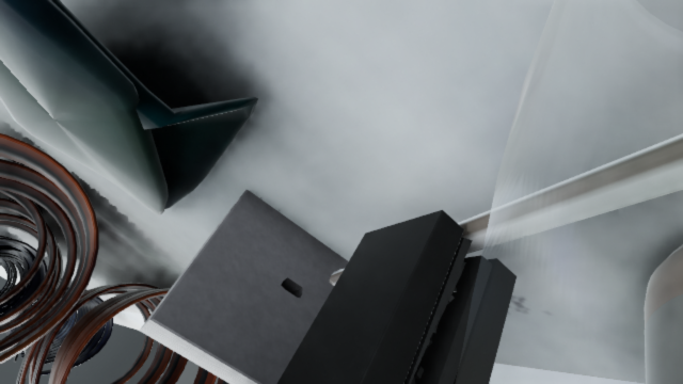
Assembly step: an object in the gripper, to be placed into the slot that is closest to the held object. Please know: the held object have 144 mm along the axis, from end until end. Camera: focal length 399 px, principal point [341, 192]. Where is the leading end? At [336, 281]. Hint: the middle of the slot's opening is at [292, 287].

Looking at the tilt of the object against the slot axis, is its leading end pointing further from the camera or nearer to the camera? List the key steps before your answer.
If it were straight, the object would be seen about 29° from end-on
It's seen about 35° from end-on
Its rear end leans 35 - 29 = 6° further from the camera, so its leading end points nearer to the camera
So: nearer
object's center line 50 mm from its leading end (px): [459, 239]
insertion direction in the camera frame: [-0.47, 0.34, 0.81]
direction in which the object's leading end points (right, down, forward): [-0.55, 0.36, 0.75]
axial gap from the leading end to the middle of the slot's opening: 34.7 mm
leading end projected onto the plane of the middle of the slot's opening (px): [295, 296]
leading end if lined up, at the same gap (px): [333, 271]
